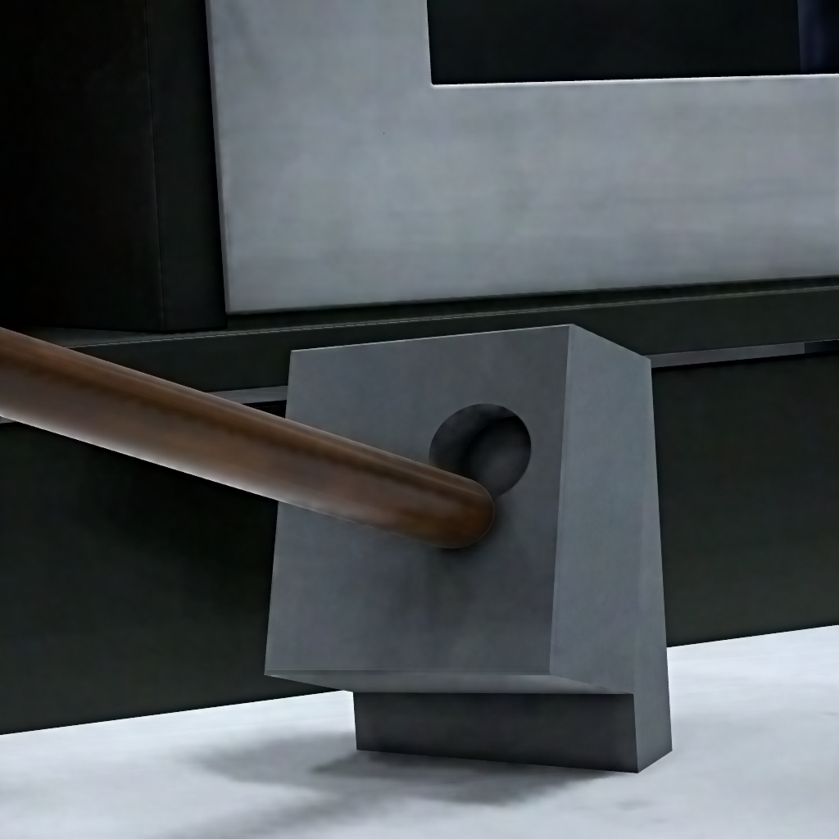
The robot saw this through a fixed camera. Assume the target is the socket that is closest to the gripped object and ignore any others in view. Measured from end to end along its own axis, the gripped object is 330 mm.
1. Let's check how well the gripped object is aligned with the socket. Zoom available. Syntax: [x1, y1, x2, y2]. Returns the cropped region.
[240, 310, 600, 670]
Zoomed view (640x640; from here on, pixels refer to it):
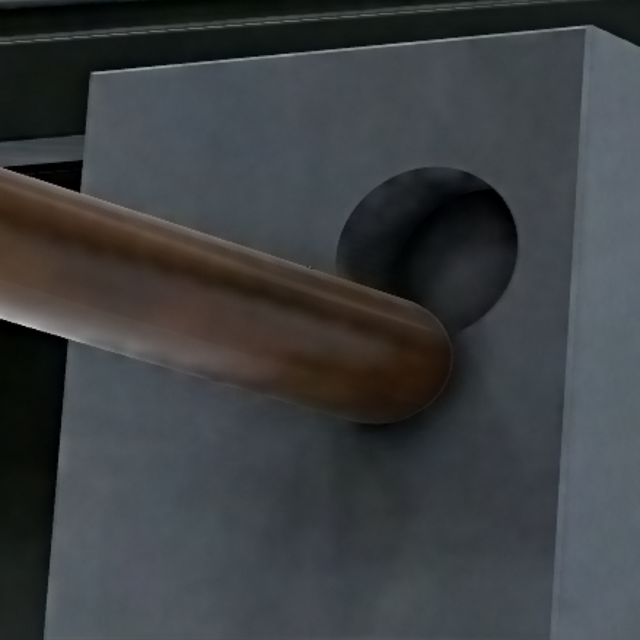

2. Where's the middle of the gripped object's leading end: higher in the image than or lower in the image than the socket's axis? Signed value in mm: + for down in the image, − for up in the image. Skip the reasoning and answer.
+11.4

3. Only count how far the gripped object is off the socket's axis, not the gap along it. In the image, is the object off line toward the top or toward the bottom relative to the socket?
Toward the bottom

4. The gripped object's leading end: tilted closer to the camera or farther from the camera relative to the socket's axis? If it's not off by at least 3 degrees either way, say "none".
none
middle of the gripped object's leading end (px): [392, 364]
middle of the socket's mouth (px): [425, 253]
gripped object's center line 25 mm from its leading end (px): [247, 320]
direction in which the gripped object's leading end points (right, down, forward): [0.55, 0.20, 0.81]
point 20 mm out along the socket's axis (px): [310, 212]
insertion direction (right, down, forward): [0.56, 0.21, 0.80]
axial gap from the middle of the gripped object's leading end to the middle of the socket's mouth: 1.4 mm
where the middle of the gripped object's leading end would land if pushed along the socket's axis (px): [399, 366]
